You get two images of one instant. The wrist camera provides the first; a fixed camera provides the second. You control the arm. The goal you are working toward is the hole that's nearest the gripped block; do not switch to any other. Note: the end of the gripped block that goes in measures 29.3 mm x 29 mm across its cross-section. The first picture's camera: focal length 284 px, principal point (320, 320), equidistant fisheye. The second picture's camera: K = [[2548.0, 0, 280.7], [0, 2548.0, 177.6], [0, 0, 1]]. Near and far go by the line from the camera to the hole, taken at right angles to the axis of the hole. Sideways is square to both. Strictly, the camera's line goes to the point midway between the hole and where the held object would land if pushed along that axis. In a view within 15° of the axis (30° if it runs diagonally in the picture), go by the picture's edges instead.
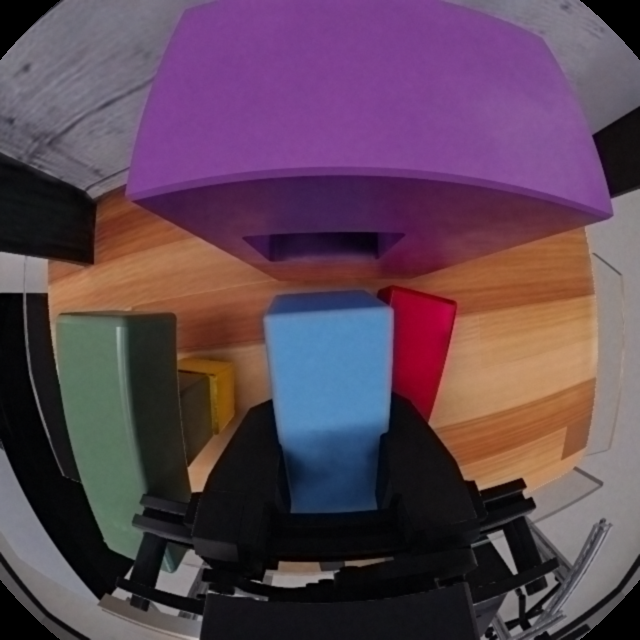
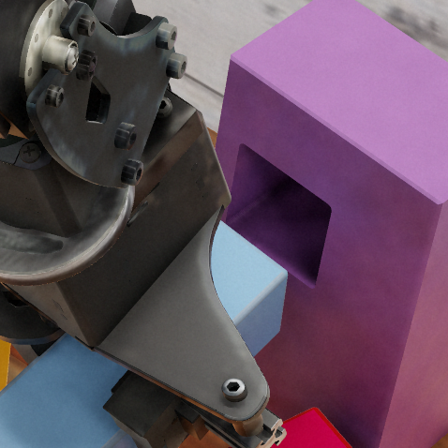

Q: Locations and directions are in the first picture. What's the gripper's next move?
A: Swing the gripped block's tail end 12 deg toward the camera, pivoting on its leading end. Turn it 5 deg counterclockwise, as seen from its tail end. Move the gripped block 11 mm toward the camera. Then push it straight in.
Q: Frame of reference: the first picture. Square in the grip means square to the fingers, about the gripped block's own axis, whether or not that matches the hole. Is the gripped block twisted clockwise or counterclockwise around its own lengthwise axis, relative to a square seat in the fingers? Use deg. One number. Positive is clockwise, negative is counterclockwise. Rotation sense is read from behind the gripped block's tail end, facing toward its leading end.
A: 5
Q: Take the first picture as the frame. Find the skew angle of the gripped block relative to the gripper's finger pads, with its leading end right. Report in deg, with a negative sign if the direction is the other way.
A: 0
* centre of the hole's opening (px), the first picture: (323, 249)
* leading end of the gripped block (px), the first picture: (323, 299)
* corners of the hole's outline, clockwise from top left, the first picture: (239, 236), (407, 233), (377, 259), (270, 261)
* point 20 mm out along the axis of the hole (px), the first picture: (325, 338)
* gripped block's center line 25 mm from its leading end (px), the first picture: (328, 385)
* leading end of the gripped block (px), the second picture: (241, 267)
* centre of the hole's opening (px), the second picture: (277, 216)
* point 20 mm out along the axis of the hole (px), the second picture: (223, 255)
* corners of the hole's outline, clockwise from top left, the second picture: (239, 140), (332, 207), (314, 290), (224, 225)
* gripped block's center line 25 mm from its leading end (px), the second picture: (174, 331)
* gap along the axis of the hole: 11 mm
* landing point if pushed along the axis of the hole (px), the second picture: (270, 245)
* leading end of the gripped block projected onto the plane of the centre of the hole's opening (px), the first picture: (323, 257)
